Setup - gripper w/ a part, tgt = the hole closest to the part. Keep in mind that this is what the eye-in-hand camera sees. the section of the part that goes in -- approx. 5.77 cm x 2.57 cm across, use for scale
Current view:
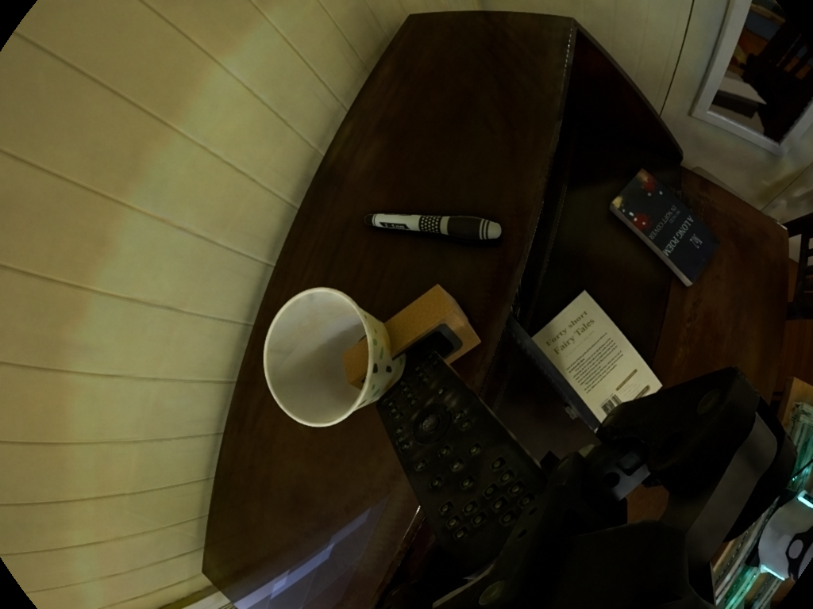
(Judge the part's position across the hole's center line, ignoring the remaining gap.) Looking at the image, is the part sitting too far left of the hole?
Yes

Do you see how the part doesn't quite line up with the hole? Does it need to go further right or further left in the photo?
It needs to go further right.

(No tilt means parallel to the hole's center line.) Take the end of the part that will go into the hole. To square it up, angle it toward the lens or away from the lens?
Toward the lens

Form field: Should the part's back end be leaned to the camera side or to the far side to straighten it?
The back end should be leaned 18° to the far side.

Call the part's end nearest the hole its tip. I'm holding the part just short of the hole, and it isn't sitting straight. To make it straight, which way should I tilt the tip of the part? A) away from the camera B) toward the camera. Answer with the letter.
B

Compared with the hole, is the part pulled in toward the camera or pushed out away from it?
Pushed out

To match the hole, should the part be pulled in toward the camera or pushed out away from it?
Pulled in

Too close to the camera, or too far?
Too far.

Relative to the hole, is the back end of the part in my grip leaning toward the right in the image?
Yes
